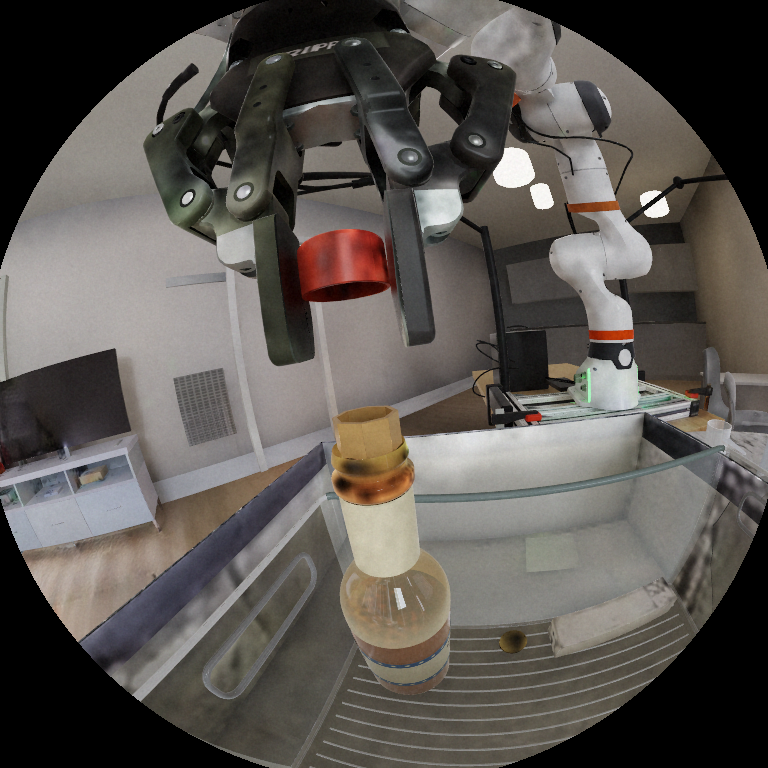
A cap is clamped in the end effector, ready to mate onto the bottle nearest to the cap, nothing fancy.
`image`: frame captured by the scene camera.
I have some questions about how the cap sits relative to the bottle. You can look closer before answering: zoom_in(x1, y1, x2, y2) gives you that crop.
zoom_in(230, 150, 520, 440)
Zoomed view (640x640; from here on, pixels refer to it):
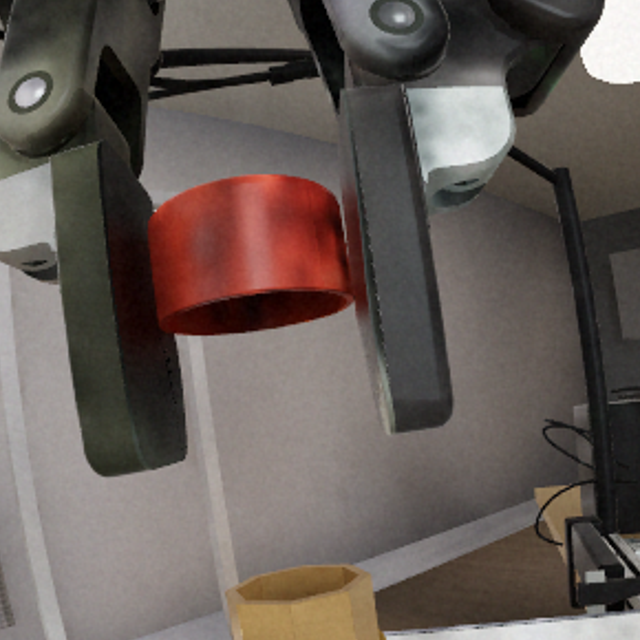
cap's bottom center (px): (256, 314)
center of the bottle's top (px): (296, 582)
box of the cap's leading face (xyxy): [159, 288, 354, 336]
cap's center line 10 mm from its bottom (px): (247, 239)
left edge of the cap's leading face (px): (158, 330)
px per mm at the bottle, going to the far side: 1.9
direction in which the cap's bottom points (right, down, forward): [0.13, 0.98, 0.15]
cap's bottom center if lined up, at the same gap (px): (258, 320)
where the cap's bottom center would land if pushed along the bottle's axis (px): (296, 590)

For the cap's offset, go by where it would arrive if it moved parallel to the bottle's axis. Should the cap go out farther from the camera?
Yes

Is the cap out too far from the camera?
No
